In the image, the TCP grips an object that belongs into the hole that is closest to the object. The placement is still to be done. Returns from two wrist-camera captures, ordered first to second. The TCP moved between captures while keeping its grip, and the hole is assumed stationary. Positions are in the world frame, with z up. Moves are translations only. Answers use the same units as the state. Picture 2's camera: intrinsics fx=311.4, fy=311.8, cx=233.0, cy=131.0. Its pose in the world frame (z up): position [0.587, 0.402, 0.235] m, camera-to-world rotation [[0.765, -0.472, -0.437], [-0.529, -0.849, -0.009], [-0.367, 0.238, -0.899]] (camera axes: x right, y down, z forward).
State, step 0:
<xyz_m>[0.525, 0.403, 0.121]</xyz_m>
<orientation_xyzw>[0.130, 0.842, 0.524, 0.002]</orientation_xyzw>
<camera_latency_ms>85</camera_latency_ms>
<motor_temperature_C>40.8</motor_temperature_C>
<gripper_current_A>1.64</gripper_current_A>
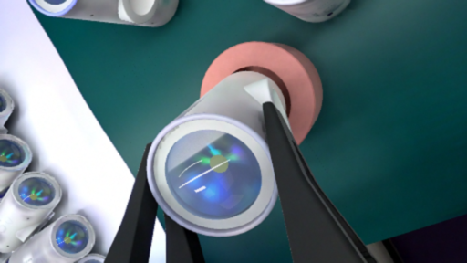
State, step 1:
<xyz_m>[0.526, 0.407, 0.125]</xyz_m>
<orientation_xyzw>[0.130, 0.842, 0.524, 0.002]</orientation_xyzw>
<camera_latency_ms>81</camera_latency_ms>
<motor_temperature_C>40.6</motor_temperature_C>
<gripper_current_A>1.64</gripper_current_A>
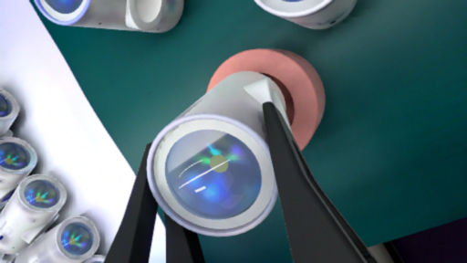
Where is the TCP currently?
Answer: [0.526, 0.407, 0.125]
